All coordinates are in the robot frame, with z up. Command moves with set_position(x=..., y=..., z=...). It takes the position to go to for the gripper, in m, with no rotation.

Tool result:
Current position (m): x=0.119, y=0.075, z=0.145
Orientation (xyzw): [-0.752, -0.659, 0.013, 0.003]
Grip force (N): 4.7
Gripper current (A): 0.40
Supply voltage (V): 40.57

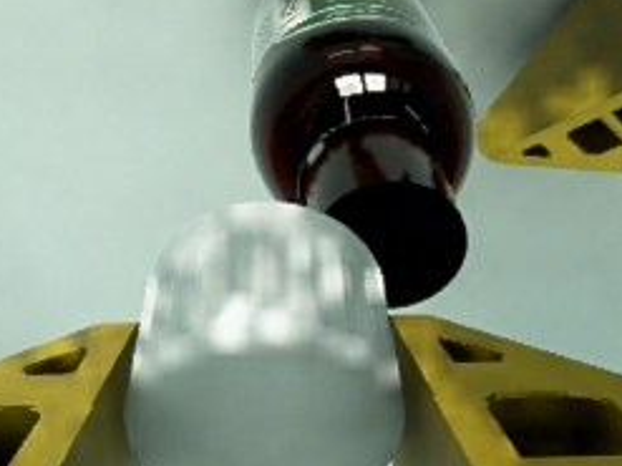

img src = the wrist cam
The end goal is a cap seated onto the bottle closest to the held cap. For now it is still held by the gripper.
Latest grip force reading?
4.7 N

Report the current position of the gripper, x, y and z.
x=0.119, y=0.075, z=0.145

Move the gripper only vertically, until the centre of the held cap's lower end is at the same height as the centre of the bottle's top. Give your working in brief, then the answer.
Now at x=0.119, y=0.075, z=0.145
Move by x=0.000, y=0.000, z=-0.025
x: 0.119 + 0.000 = 0.119
y: 0.075 + 0.000 = 0.075
z: 0.145 - 0.025 = 0.120
Answer: set_position(x=0.119, y=0.075, z=0.120)
